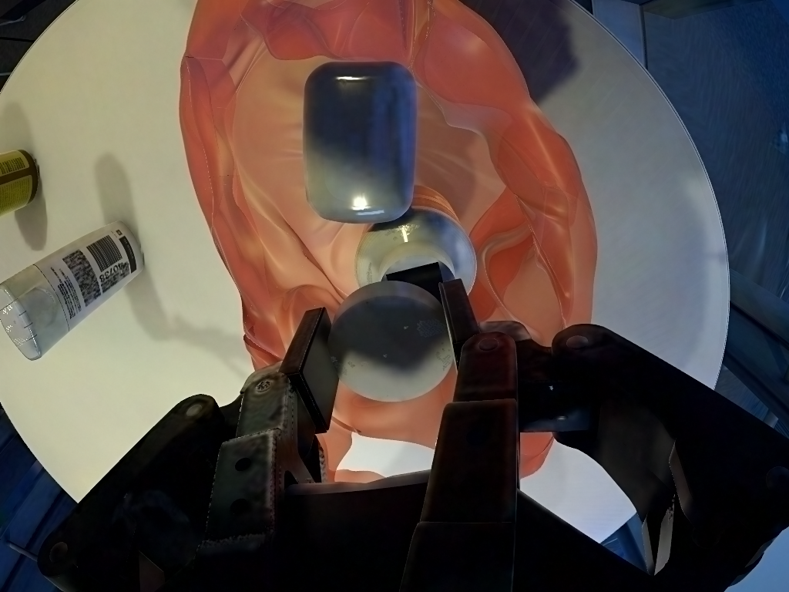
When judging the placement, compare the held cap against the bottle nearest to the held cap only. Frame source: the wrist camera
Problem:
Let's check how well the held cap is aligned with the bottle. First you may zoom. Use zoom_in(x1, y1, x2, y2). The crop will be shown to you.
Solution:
zoom_in(280, 220, 500, 440)
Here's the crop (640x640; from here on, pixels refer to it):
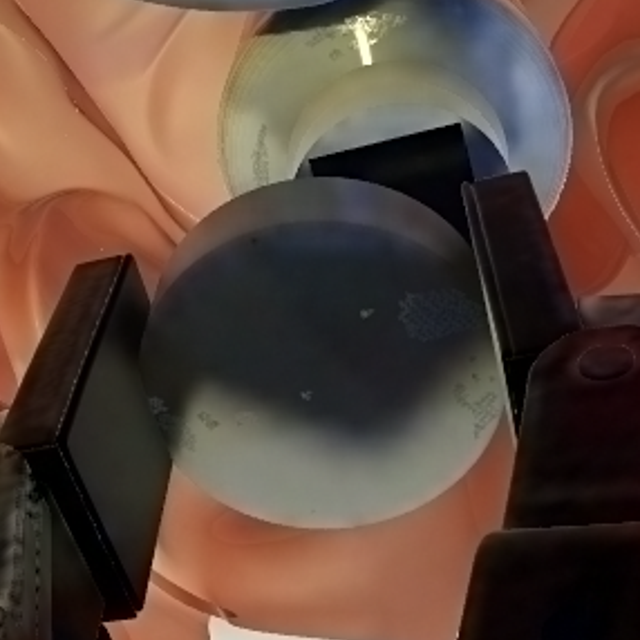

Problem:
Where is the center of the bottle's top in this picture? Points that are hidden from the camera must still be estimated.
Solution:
(402,209)

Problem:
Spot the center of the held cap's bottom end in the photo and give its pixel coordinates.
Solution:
(323,336)

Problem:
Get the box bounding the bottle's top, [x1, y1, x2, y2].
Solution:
[289, 103, 516, 307]

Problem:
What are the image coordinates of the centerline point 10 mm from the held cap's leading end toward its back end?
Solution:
(322,385)

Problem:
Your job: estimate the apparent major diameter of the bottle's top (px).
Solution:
229 px

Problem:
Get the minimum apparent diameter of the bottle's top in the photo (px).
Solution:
203 px

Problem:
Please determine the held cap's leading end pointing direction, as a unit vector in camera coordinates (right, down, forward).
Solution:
[0.00, -0.43, 0.90]

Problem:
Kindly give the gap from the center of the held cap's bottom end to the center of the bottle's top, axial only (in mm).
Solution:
30.5 mm

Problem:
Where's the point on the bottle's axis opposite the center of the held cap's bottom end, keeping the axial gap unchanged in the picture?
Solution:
(415,325)

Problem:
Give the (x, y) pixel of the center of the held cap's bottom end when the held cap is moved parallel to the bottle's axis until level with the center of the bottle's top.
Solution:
(326,219)

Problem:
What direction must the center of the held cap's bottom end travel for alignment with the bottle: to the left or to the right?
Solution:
right

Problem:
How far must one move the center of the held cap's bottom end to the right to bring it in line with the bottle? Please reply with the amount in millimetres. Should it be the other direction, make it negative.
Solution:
+10.4

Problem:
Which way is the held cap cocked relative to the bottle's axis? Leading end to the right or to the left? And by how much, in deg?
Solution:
0°

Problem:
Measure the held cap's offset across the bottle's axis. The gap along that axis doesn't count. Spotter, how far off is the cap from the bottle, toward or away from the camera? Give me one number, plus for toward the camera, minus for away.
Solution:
-1.0 mm

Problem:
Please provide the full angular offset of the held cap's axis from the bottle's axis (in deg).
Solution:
0°
